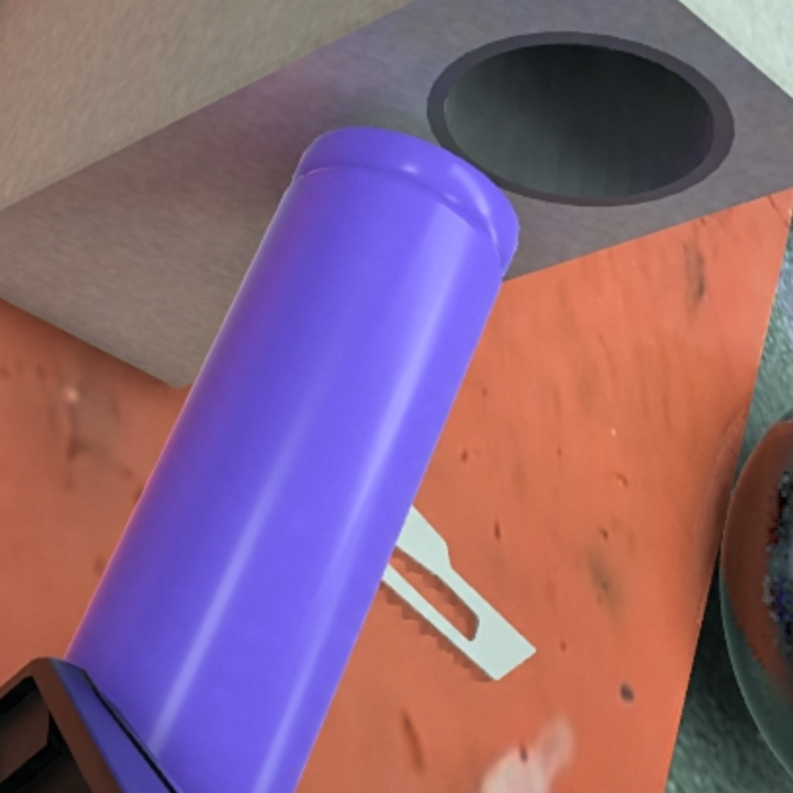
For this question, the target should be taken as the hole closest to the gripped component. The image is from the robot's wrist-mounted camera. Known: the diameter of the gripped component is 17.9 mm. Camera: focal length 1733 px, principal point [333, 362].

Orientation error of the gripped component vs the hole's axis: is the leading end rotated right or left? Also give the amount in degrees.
12° right

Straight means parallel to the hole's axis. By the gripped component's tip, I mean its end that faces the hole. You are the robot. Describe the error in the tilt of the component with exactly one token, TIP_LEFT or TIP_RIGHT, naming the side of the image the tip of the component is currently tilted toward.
TIP_RIGHT

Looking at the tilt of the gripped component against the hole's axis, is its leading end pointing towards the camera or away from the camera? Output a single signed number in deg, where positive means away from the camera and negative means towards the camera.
-1

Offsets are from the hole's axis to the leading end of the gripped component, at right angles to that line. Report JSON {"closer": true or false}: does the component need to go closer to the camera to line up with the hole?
{"closer": true}

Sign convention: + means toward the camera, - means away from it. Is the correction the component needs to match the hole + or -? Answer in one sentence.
The correction is +.

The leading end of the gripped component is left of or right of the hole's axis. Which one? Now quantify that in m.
0.012 m left
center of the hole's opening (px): [578, 125]
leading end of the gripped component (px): [414, 189]
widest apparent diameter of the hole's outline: 272 px
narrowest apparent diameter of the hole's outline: 152 px
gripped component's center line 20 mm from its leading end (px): [317, 410]
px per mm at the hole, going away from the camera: 7.5
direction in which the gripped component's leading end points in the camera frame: [0.38, -0.85, 0.38]
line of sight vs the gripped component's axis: 62°
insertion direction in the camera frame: [0.17, -0.89, 0.42]
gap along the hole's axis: 0.004 m
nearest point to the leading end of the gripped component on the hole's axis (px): [571, 174]
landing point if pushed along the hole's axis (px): [422, 143]
